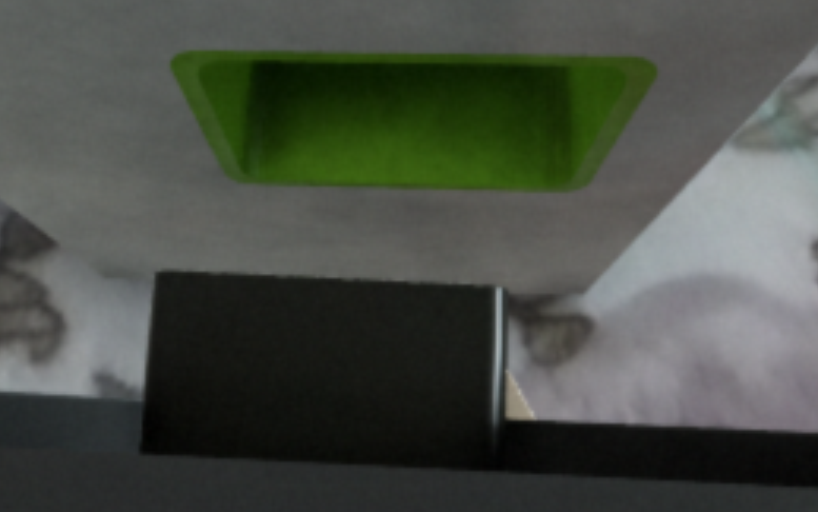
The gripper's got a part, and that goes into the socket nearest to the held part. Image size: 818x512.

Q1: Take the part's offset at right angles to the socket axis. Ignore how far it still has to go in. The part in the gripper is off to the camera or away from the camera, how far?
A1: Away from the camera, 16 mm.
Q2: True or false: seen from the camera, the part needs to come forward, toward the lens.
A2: True
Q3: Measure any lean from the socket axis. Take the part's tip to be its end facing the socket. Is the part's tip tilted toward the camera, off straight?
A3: Yes.
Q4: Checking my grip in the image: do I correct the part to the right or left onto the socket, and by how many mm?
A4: Right, 8 mm
